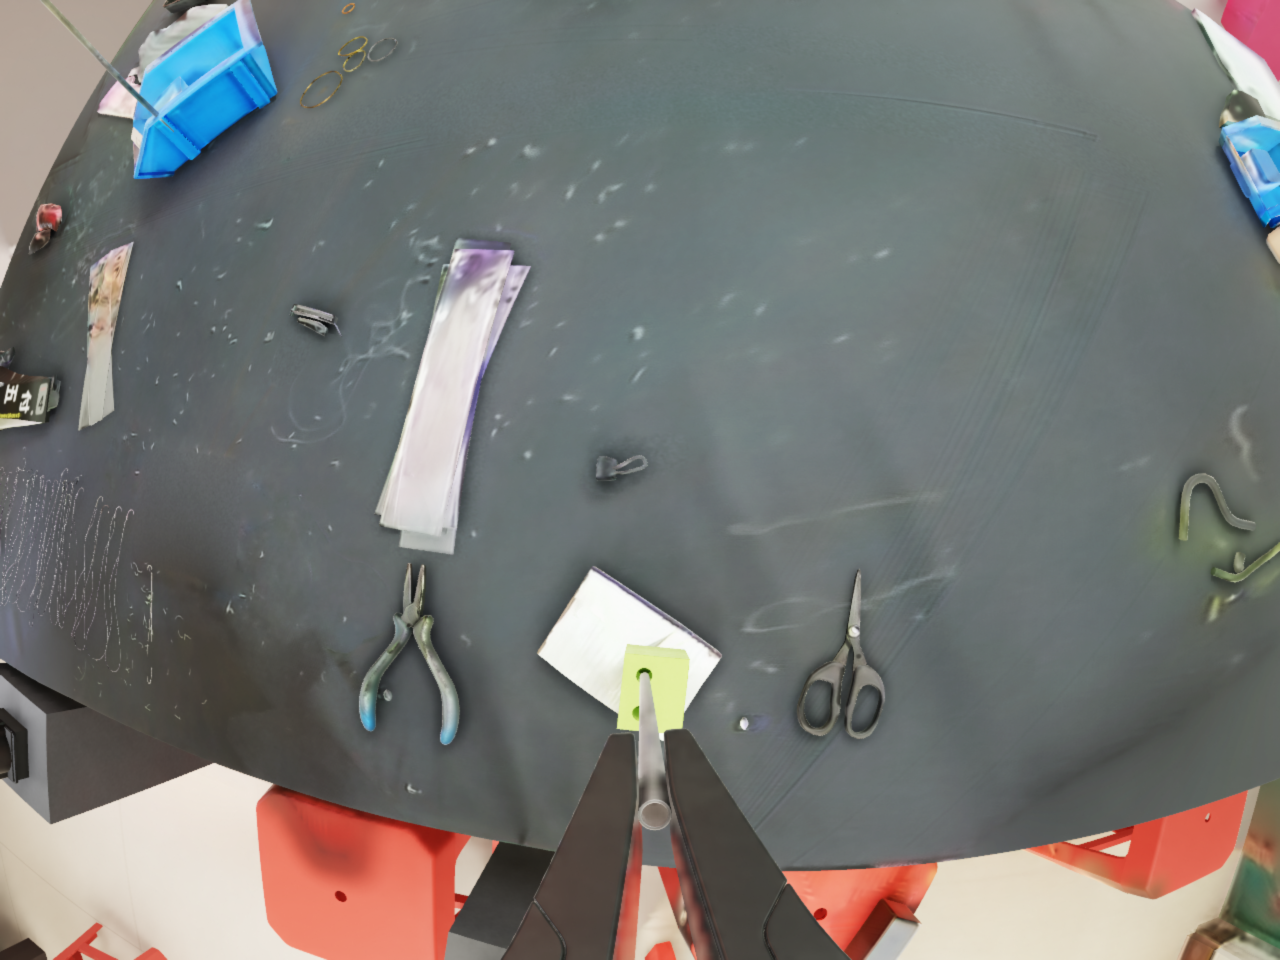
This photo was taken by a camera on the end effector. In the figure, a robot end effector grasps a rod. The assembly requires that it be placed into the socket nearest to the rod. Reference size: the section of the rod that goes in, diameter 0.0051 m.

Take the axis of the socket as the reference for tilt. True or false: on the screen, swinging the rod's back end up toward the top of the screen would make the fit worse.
True

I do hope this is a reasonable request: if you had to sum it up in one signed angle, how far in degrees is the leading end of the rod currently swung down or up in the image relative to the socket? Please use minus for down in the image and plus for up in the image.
-5°

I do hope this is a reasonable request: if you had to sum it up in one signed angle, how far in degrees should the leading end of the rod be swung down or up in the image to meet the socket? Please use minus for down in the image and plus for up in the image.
+5°

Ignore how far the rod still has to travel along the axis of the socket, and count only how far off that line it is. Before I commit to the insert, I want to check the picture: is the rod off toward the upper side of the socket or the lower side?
It's off toward the upper side in the picture.
